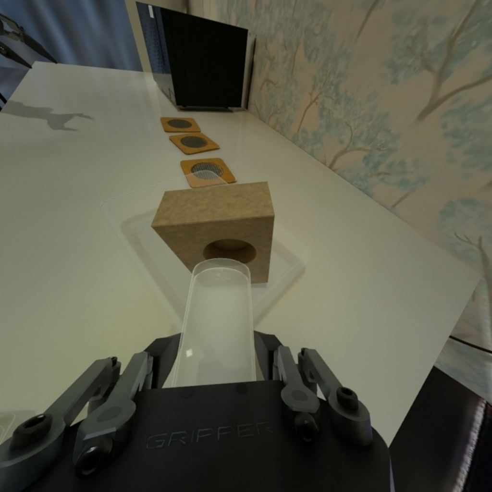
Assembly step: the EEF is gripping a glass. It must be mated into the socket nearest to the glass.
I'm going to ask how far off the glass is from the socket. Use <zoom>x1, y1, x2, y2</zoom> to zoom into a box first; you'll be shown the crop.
<zoom>110, 190, 330, 410</zoom>
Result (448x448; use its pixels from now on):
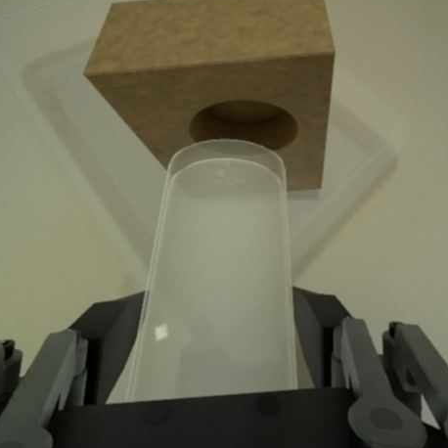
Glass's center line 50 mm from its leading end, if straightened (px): (224, 264)
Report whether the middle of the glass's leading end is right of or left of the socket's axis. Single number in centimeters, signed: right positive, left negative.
-0.9
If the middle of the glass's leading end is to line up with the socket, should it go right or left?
Right
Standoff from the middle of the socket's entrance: 2.5 cm
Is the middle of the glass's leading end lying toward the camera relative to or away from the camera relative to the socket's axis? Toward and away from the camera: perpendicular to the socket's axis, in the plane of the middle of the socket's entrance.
Toward
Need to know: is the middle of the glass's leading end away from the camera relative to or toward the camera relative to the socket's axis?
Toward
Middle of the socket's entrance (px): (244, 132)
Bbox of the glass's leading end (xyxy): [172, 137, 282, 187]
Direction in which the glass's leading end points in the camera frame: [-0.04, -0.81, 0.58]
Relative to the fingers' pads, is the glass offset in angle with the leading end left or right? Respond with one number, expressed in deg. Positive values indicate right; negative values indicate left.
0
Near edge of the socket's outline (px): (246, 99)
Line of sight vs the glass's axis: 63°
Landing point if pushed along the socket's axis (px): (230, 127)
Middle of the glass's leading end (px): (228, 165)
